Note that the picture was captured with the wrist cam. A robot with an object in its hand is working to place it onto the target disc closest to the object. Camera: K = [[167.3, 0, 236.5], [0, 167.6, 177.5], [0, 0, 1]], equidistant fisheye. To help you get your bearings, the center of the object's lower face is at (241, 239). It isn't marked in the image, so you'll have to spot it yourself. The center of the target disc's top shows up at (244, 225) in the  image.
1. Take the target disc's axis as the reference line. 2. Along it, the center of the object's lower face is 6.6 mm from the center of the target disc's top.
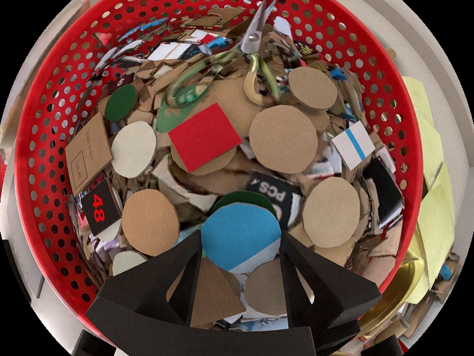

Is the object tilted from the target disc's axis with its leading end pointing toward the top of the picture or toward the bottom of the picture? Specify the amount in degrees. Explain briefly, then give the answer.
Leading end at (241, 239)
10 mm back along its center line: (241, 246)
If it were straight, that would be at (241, 243)
The difference has a component of 2.8 px toward the bottom of the picture
At about 1.44 px/mm, that's 2.8 / 1.44 = 1.9 mm
Its back end leans asin(1.9 / 10) = 11° that way, so its leading end points toward the top of the picture
So: up, 11 degrees

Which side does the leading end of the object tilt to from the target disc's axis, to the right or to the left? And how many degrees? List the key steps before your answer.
Leading end at (241, 239)
10 mm back along its center line: (241, 246)
If it were straight, that would be at (241, 243)
The difference has a component of 0.1 px to the left
At about 1.54 px/mm, that's 0.1 / 1.54 = 0.1 mm
Its back end leans asin(0.1 / 10) = 1° that way, so its leading end points to the right
So: right, 1 degree

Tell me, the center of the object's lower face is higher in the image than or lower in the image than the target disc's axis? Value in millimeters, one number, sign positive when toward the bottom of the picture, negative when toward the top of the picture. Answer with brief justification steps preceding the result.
Leading end at (241, 239), target disc at (244, 225)
Gap along the axis ≈ 6.6 mm
Pushed straight on, it lands at (240, 237)
Its miss has a component of 11.9 px toward the bottom of the picture
Scale that way ≈ 1.3 px/mm
Offset = 11.9 / 1.3 = 9.2 mm
So: 9.2

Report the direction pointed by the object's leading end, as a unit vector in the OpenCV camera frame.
[0.02, -0.09, 1.00]
